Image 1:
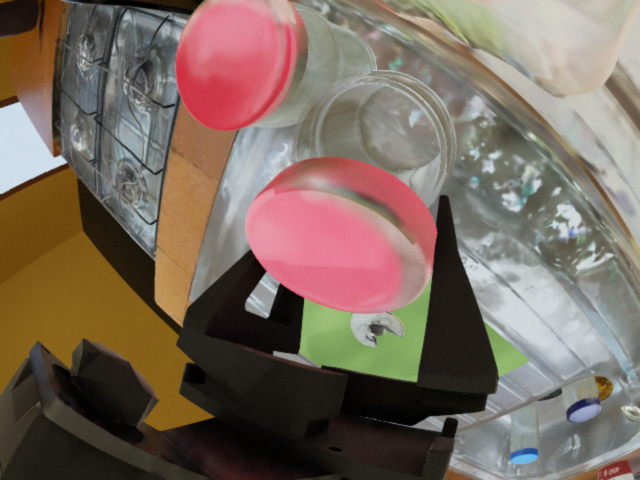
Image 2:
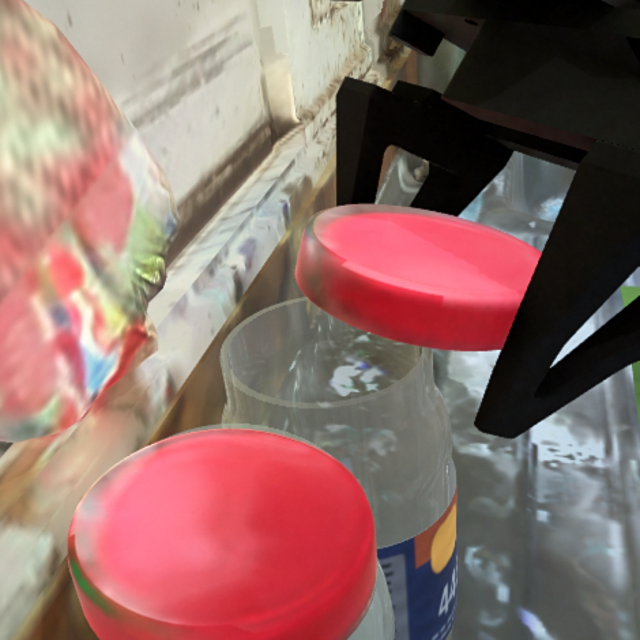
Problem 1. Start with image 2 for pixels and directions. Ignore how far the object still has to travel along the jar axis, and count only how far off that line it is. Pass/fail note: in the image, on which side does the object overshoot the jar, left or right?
Right
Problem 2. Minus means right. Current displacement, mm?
-27.1 mm
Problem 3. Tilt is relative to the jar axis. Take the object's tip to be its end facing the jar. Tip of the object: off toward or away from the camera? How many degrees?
Toward, 5°
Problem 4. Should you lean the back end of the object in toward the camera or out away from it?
toward
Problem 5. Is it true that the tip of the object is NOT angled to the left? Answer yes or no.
no
